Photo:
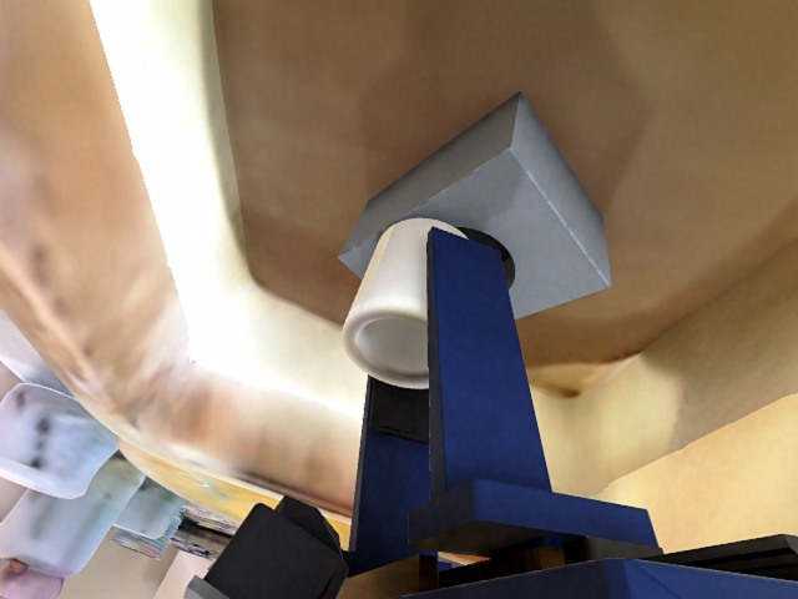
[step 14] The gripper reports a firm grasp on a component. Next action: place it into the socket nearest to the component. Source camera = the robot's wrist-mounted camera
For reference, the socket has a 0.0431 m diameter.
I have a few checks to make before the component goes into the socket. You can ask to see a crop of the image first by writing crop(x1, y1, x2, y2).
crop(260, 110, 570, 420)
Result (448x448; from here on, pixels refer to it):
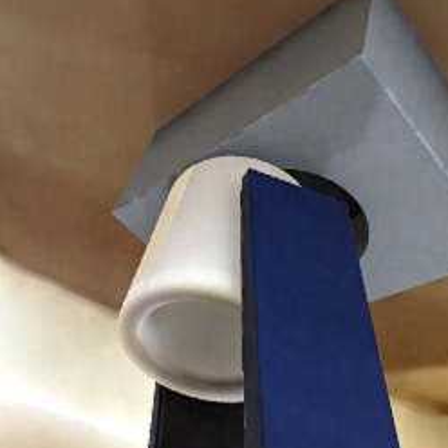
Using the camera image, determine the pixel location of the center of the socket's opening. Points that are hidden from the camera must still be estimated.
[290, 231]
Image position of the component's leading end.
[240, 217]
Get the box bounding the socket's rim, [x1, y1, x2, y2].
[215, 169, 368, 283]
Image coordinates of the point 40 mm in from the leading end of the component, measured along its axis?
[211, 323]
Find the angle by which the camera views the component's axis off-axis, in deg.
41°
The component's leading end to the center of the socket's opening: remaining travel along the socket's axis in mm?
1 mm
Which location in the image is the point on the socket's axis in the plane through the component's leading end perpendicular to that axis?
[289, 233]
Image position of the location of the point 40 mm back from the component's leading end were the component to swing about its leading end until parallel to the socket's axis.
[205, 325]
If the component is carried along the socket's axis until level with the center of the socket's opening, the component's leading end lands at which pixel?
[241, 215]
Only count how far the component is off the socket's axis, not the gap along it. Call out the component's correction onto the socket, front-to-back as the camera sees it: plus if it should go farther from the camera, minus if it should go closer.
+1 mm
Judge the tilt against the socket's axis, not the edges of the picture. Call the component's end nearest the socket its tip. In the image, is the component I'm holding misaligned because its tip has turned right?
No
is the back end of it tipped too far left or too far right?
right
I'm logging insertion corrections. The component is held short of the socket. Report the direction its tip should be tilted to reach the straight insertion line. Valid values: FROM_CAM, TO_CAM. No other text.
TO_CAM
